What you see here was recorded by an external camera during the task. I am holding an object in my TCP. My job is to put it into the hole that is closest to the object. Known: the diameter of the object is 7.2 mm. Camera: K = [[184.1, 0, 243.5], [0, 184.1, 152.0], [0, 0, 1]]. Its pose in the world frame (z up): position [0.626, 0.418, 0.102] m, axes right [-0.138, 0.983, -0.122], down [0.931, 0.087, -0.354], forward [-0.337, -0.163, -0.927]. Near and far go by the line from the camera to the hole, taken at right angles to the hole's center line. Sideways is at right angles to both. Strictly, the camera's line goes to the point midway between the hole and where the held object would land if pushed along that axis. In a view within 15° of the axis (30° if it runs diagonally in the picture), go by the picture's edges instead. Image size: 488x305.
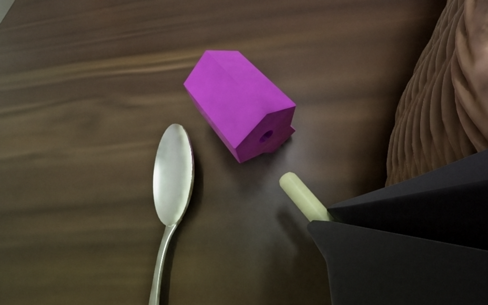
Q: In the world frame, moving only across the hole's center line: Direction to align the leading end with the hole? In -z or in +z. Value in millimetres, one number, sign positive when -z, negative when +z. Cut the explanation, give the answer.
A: 1.7
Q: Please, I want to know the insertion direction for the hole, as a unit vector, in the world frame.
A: [-0.72, -0.70, 0.00]
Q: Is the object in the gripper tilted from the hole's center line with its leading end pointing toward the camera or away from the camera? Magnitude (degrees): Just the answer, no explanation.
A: Away, 6°
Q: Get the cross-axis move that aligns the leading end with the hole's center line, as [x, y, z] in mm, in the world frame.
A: [-4.0, 4.1, -1.7]
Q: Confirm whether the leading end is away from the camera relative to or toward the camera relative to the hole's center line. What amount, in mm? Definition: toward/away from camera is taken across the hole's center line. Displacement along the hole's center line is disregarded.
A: Toward, 3.1 mm
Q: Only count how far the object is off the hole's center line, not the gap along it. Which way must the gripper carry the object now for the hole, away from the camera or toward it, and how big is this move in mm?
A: Away from the camera, 3.1 mm.
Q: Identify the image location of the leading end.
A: (283, 175)
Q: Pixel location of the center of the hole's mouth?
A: (266, 136)
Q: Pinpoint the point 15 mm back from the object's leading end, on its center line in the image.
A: (311, 207)
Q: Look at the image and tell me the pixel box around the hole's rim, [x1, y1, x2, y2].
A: [259, 130, 273, 143]
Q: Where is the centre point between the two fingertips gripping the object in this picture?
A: (329, 230)
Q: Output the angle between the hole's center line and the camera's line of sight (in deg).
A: 70°
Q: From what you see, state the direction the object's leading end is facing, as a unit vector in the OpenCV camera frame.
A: [-0.56, -0.70, 0.45]
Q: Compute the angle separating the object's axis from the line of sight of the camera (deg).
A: 77°
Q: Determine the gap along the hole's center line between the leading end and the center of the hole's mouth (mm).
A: 18.2 mm
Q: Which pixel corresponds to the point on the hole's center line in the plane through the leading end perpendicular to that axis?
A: (294, 168)
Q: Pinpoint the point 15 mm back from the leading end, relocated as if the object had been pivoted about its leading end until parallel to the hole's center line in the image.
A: (311, 207)
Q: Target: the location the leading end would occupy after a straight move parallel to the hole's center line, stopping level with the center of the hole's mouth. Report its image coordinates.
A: (255, 142)
